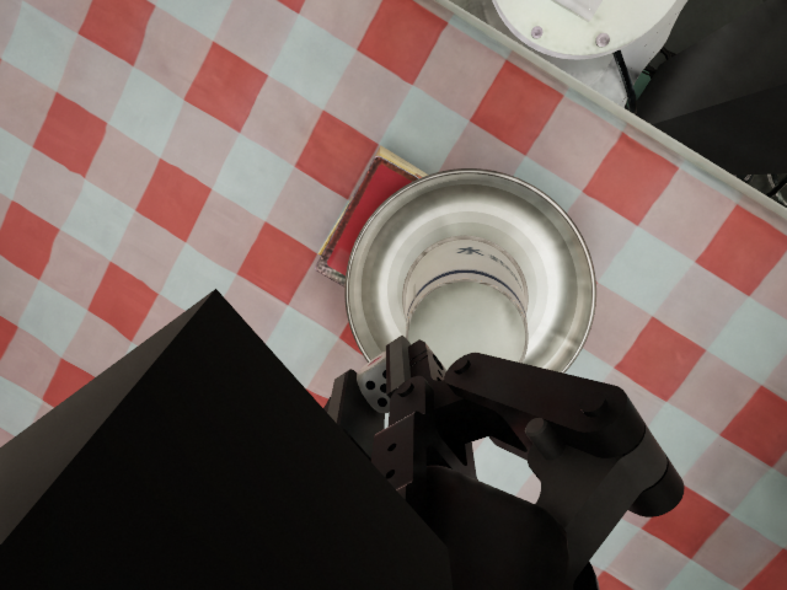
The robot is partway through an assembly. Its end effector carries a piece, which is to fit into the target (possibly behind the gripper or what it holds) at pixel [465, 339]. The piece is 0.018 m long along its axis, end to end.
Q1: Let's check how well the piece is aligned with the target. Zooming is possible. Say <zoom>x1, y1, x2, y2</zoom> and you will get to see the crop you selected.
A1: <zoom>180, 150, 590, 560</zoom>
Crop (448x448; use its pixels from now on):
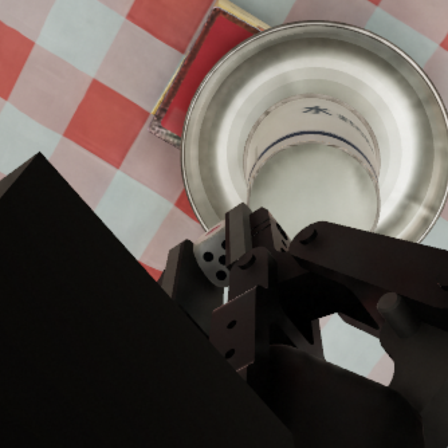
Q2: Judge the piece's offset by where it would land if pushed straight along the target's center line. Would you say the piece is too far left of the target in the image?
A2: Yes
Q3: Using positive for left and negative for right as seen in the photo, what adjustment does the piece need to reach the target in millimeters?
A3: -27.0 mm
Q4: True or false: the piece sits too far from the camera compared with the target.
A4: True
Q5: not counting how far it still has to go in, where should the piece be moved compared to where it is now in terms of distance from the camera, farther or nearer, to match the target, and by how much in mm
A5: nearer, 9.6 mm
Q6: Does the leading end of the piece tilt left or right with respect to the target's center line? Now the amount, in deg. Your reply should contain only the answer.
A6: 1.6 degrees right
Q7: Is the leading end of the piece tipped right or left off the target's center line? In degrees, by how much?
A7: 1.6 degrees right
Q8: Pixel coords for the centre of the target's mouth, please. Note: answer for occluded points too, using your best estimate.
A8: (312, 206)
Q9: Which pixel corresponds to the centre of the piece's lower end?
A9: (231, 243)
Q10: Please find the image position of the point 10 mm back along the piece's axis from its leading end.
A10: (227, 252)
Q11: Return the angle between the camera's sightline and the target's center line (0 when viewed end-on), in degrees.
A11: 15.8
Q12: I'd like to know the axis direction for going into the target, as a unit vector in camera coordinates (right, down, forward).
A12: [0.12, -0.19, 0.97]
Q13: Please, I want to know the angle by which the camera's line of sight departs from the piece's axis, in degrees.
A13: 19.5
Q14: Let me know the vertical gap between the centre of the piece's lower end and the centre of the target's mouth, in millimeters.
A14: 30.9
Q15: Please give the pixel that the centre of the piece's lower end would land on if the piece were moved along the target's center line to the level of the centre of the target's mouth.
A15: (240, 218)
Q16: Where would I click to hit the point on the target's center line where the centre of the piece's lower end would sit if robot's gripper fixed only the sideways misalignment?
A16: (313, 231)
